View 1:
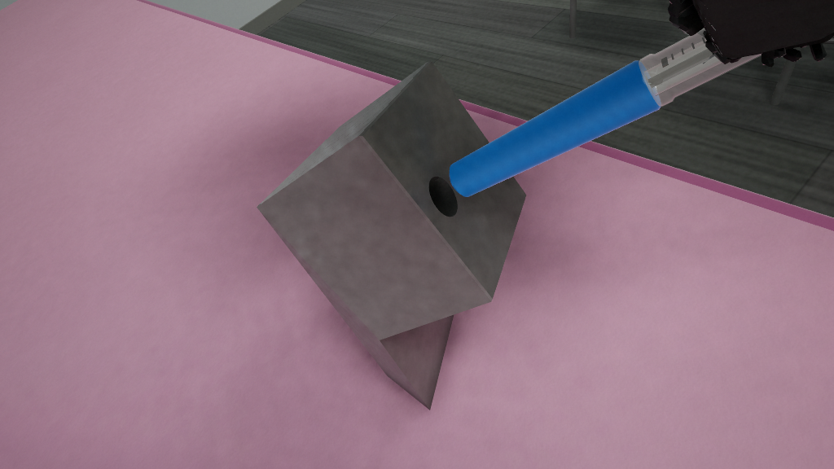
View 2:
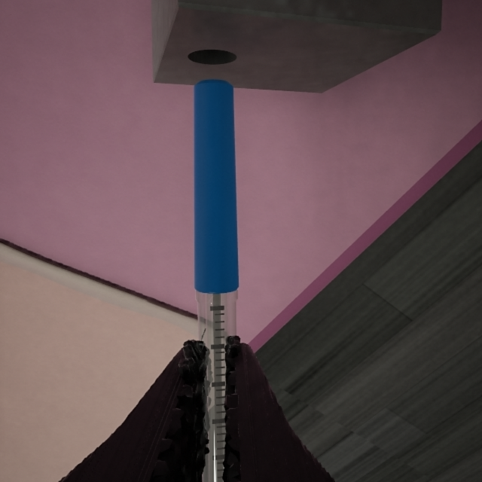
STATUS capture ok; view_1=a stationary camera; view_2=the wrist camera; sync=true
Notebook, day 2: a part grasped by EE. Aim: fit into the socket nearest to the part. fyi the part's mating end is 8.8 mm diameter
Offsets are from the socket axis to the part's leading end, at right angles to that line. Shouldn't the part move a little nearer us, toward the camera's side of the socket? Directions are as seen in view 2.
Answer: No

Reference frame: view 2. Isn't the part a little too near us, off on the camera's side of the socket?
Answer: Yes

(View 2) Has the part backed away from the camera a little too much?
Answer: No
